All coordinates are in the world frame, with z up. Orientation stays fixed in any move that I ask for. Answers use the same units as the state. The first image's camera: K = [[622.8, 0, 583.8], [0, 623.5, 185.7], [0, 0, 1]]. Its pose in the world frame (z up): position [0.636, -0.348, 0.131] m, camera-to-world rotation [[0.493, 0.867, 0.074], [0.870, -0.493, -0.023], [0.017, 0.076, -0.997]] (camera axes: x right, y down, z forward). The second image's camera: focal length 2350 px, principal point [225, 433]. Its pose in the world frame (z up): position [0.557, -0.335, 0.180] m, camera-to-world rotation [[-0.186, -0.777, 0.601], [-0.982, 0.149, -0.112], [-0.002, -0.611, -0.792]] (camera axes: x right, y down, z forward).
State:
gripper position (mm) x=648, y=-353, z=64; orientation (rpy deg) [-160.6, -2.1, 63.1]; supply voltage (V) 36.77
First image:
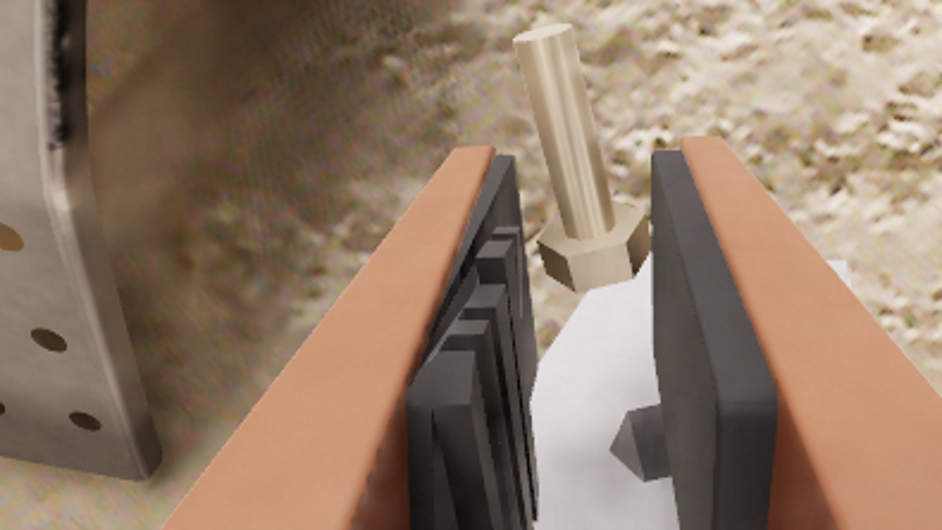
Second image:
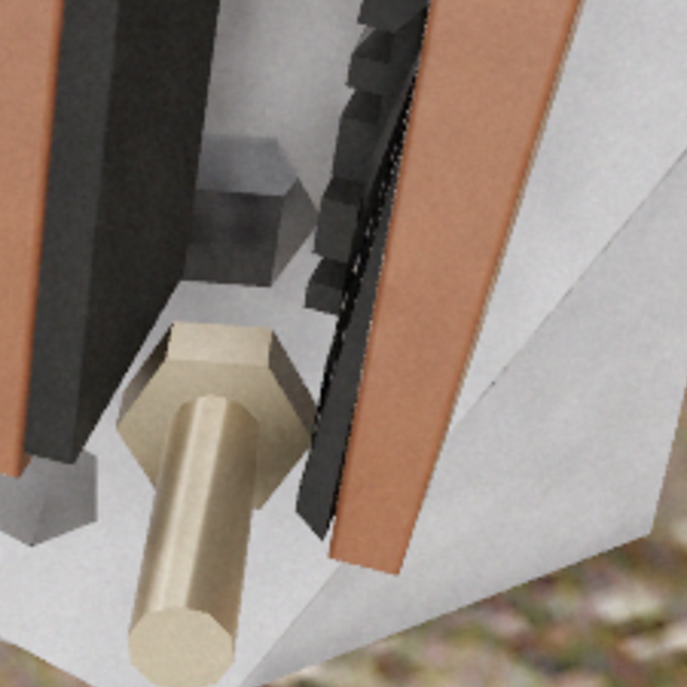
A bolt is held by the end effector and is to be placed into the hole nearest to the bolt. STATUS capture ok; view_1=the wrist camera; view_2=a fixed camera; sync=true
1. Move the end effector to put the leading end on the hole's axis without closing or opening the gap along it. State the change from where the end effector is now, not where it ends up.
x=0, y=3, z=-3
